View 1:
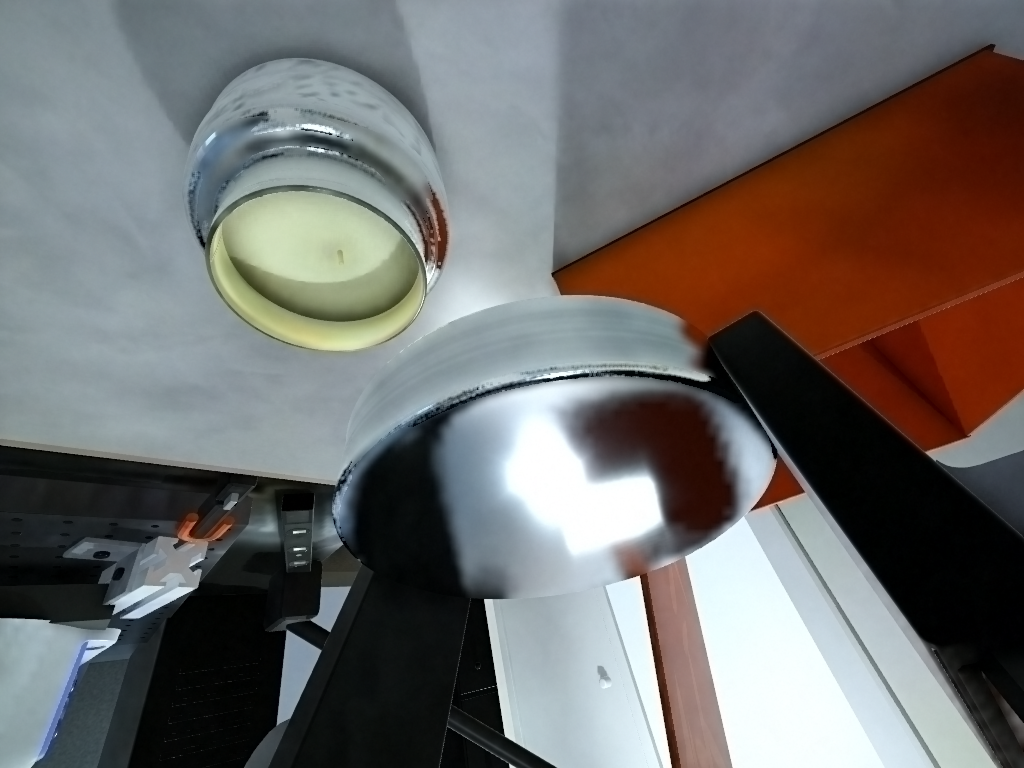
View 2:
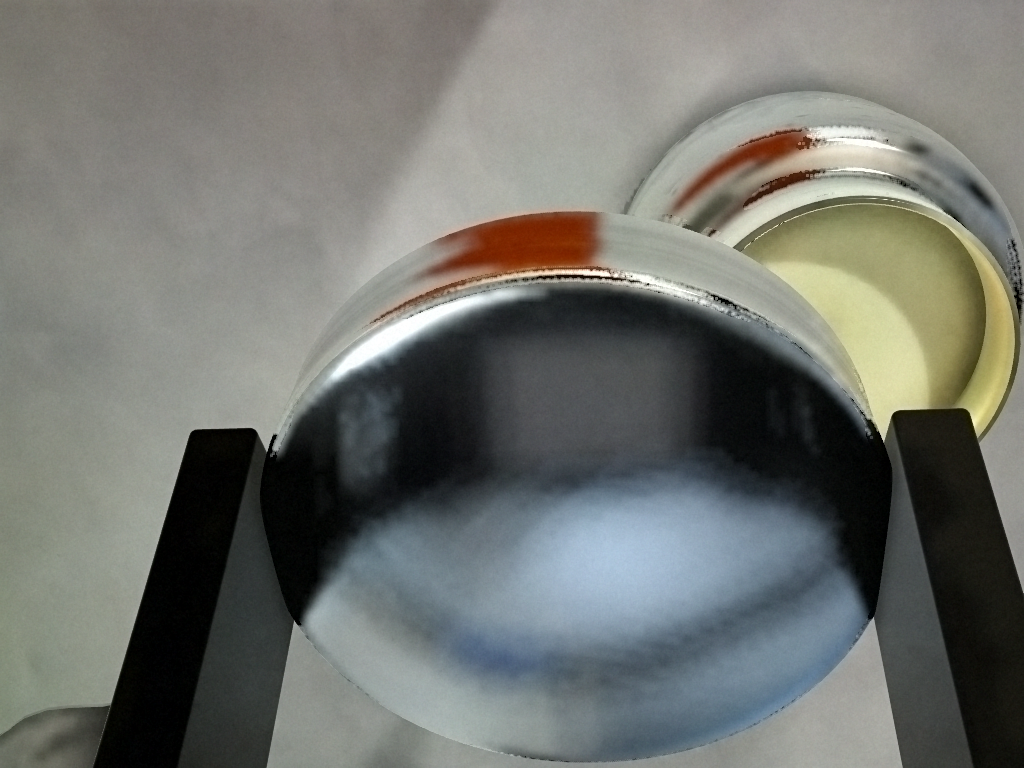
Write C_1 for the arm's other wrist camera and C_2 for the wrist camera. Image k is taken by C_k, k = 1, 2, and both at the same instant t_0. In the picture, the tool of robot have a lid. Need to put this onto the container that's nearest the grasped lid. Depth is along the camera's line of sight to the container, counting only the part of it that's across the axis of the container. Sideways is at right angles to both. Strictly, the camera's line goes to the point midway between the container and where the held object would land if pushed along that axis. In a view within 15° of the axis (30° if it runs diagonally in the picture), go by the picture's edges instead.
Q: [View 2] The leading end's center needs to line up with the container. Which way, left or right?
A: right
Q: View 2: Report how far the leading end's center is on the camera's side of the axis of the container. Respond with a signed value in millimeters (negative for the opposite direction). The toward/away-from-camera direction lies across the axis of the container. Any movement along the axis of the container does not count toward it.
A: +28.7
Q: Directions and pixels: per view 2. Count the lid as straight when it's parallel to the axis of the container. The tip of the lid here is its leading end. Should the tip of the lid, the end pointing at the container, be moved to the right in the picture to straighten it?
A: No
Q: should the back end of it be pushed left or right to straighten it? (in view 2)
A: right
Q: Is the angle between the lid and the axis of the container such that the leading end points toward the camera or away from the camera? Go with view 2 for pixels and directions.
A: toward
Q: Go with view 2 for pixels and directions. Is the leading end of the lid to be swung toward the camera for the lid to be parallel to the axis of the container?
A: no
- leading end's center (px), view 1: (544, 454)
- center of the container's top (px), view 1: (326, 285)
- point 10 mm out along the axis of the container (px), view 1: (324, 308)
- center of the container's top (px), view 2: (847, 361)
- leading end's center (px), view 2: (574, 479)
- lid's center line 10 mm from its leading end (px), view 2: (572, 539)
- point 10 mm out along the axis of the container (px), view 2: (860, 382)
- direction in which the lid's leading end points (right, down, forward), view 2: [0.07, -0.53, 0.84]
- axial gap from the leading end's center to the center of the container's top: 74.5 mm
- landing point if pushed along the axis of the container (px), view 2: (583, 285)
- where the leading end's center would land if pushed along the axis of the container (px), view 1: (476, 218)
